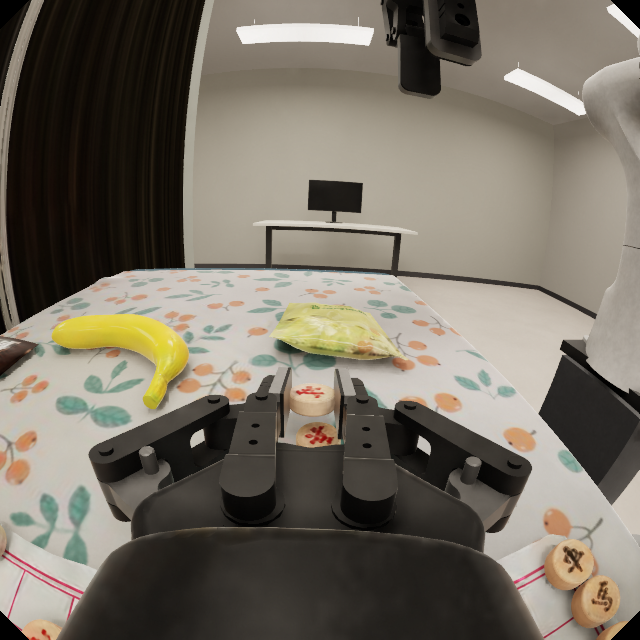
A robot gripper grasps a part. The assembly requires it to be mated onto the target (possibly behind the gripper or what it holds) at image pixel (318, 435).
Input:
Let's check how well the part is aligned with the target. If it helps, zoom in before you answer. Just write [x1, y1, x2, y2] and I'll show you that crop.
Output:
[260, 390, 370, 500]
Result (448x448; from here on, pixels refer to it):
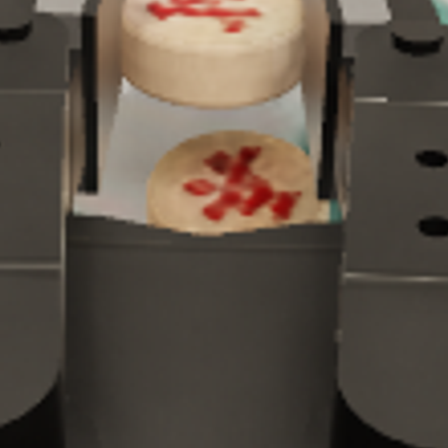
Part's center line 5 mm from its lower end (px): (213, 35)
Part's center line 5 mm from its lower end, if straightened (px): (213, 39)
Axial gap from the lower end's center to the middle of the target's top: 15.9 mm
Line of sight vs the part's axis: 64.0 deg
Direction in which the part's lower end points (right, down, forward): [-0.03, 0.99, 0.16]
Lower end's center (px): (212, 70)
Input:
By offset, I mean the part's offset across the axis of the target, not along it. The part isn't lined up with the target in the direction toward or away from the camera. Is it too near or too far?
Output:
Too far
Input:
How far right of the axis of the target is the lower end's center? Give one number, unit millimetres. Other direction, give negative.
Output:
-4.2
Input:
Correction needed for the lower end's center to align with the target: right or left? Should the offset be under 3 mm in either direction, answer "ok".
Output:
Right
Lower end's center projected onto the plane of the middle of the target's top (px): (208, 158)
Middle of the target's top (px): (238, 183)
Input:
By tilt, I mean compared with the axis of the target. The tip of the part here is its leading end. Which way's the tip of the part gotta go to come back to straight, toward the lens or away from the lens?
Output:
Away
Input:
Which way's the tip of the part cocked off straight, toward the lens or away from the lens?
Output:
Toward
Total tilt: 11.9 deg
